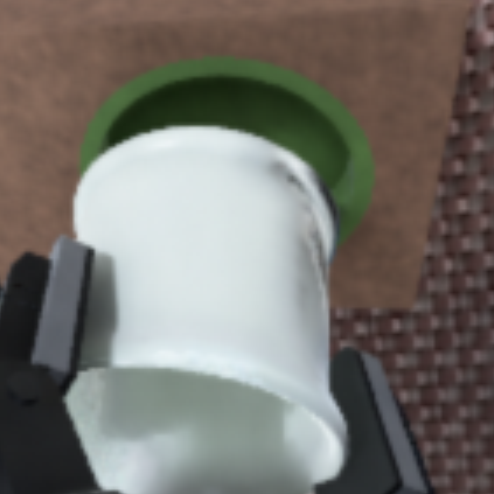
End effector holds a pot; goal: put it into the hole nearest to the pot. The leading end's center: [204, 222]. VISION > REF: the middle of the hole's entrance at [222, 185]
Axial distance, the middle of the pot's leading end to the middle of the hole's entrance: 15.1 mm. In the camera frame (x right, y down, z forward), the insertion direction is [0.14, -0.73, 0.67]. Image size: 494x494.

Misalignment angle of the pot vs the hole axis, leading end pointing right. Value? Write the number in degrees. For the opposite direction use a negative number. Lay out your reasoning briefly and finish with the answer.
Leading end at [204, 222]
50 mm back along its center line: [181, 400]
If it were straight, that would be at [182, 392]
The difference has a component of 0.2 px left
At about 4.88 px/mm, that's 0.2 / 4.88 = 0.0 mm
Its back end leans asin(0.0 / 50) = 0° that way
=> 0
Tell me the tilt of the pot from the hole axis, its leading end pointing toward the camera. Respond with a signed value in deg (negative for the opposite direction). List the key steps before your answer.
If it were straight, the pot would be seen about 44° from end-on
It's seen about 48° from end-on
Its back end leans 48 - 44 = 4° away from the camera, so its leading end points toward the camera
=> 4
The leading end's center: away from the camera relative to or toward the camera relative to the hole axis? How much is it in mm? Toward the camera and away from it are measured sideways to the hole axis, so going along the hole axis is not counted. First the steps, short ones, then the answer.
Leading end at [204, 222], hole at [222, 185]
Gap along the axis ≈ 15.1 mm
Pushed straight in, it lands at [210, 183]
Its miss has a component of 1.3 px toward the camera
Scale that way ≈ 2.89 px/mm
Offset = 1.3 / 2.89 = 0.4 mm
=> toward, 0.4 mm
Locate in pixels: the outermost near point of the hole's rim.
[237, 74]
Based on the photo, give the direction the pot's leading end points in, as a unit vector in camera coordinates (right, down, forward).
[0.14, -0.78, 0.61]
